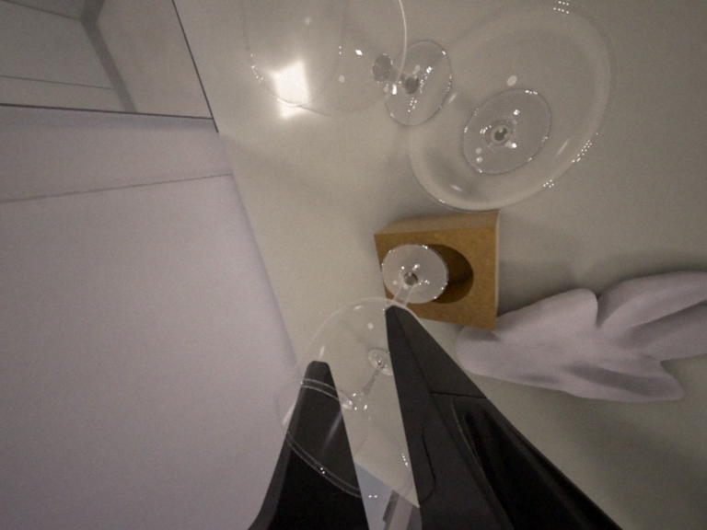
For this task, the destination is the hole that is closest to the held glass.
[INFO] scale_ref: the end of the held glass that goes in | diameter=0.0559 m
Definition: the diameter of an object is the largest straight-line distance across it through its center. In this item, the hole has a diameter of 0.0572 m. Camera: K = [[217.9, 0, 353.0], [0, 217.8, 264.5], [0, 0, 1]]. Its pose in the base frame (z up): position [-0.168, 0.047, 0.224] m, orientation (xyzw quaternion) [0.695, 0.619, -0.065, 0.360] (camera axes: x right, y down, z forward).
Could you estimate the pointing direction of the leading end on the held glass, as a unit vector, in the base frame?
[0.05, -0.16, -0.99]
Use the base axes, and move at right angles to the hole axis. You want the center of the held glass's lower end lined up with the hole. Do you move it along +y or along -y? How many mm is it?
16.1 mm +y
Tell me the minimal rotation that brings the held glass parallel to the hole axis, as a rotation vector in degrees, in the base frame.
[9, 3, 0]
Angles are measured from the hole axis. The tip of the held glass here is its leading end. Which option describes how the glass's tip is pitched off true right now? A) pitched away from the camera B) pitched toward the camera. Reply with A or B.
A
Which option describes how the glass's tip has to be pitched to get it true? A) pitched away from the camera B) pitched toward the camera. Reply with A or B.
B
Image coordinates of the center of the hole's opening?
(436, 275)
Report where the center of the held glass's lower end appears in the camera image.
(412, 273)
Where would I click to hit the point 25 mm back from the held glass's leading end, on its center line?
(406, 287)
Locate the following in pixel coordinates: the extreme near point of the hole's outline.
(454, 249)
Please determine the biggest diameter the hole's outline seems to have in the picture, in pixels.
71
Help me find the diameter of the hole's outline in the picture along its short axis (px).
58
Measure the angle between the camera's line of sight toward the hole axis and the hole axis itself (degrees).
31
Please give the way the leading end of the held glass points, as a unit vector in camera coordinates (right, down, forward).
[0.41, -0.37, 0.83]
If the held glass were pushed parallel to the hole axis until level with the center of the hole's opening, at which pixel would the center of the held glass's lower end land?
(416, 268)
